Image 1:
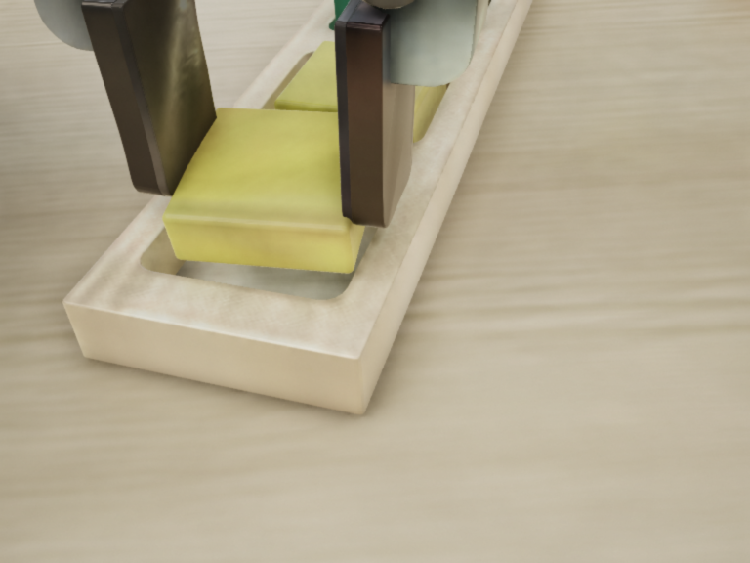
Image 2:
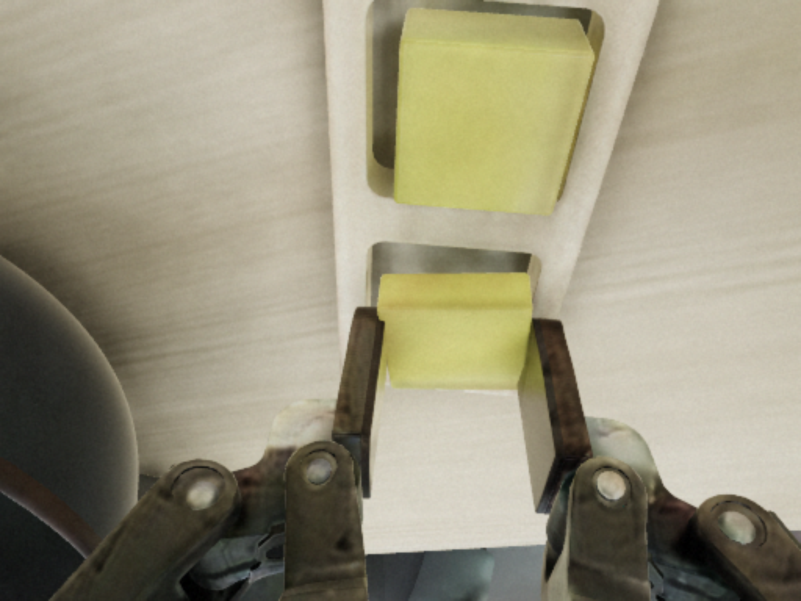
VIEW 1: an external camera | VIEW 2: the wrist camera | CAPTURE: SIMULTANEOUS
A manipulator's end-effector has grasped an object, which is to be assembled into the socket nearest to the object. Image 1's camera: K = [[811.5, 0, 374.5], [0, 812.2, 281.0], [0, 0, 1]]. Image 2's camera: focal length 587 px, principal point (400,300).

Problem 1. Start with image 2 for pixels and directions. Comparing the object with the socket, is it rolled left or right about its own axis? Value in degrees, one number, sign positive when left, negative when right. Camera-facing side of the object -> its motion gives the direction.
6.8

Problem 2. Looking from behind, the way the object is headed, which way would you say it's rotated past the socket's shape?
Counterclockwise.

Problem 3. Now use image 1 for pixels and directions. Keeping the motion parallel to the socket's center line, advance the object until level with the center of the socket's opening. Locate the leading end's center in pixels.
(286,217)

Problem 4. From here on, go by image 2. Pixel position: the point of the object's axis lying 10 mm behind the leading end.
(454,350)

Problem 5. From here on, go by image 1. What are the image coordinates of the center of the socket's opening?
(275,218)

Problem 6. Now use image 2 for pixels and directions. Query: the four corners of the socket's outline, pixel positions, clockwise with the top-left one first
(366,240), (545,254), (514,370), (365,357)

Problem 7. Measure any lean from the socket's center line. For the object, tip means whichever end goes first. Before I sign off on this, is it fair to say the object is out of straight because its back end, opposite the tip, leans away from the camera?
Yes

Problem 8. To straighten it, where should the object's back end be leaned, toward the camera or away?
It should be leaned toward the camera.

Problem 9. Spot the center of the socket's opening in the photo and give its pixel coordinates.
(446,311)

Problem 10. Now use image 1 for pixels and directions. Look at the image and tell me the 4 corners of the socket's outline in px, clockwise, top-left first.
(225,151), (404,174), (340,303), (131,266)

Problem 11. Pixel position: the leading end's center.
(285,207)

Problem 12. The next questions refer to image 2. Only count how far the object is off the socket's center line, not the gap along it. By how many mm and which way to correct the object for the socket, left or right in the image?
2.0 mm left

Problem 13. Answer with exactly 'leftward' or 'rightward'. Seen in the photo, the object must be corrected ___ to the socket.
leftward

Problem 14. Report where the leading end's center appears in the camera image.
(455,316)

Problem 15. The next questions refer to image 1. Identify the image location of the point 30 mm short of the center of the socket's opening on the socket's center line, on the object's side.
(252,72)

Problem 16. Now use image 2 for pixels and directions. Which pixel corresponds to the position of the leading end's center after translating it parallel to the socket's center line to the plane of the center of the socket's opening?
(455,309)

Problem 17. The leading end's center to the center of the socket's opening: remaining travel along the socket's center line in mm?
2.4 mm

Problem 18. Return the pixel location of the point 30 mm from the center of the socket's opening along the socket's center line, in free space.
(444,412)

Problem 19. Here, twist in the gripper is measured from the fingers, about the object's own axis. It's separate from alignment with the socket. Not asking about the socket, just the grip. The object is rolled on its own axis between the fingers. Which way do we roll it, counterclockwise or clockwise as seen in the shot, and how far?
Clockwise, 5.6°

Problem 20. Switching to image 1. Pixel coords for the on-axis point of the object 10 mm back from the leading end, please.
(276,166)

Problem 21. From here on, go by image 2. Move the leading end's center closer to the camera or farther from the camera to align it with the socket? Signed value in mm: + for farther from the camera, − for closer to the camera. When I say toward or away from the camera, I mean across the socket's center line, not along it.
0.5
